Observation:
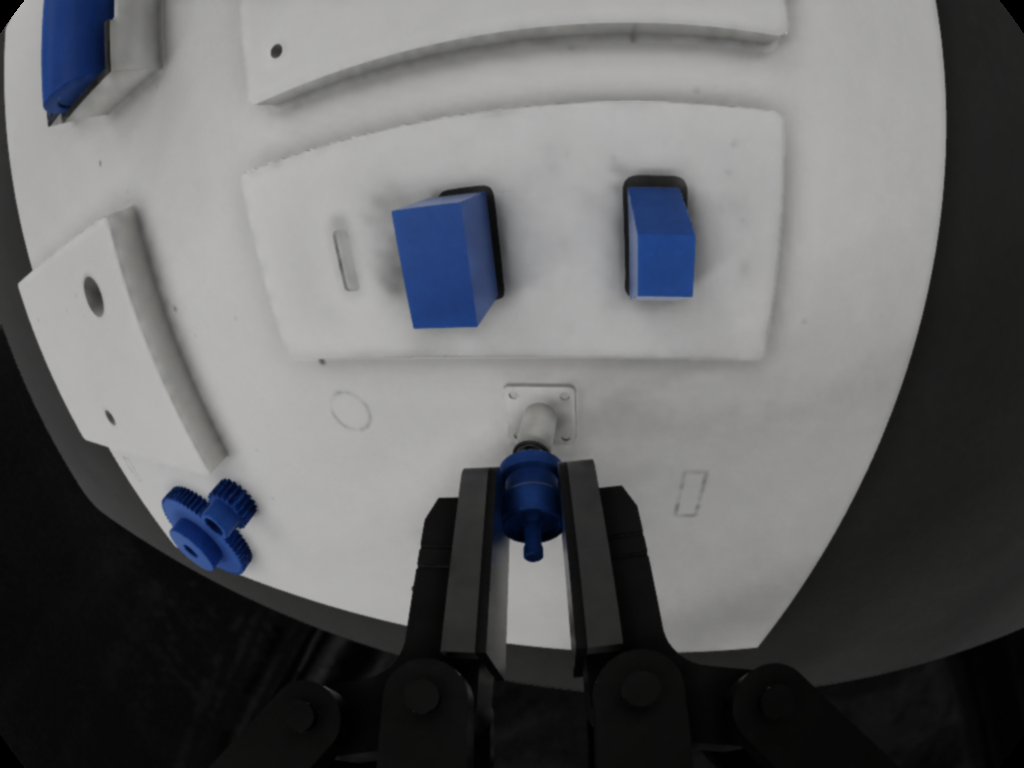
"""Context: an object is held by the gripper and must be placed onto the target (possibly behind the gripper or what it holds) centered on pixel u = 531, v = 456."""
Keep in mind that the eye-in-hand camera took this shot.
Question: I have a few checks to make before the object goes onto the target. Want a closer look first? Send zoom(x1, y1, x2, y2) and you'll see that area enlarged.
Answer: zoom(450, 420, 620, 590)
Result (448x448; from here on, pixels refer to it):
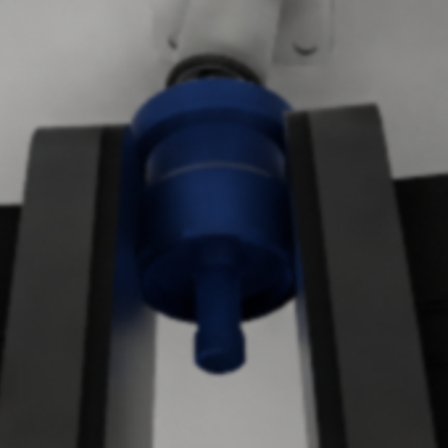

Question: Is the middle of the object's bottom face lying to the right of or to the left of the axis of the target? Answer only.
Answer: right

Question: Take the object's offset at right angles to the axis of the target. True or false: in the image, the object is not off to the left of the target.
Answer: True
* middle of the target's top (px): (213, 97)
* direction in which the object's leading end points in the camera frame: [0.01, -0.60, 0.80]

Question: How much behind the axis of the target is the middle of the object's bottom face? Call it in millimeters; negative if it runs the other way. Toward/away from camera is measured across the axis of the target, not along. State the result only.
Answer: +2

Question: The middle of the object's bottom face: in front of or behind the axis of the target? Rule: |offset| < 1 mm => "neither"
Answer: behind
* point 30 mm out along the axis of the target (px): (142, 391)

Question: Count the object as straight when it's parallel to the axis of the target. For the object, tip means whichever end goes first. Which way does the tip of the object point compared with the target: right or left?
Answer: Left
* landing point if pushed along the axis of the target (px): (219, 112)

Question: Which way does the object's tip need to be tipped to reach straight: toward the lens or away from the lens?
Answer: Away from the lens, by 4.1°.
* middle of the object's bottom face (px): (214, 133)
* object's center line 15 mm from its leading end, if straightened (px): (183, 268)
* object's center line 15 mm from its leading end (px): (218, 282)
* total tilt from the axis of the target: 11.3°
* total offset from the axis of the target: 2 mm
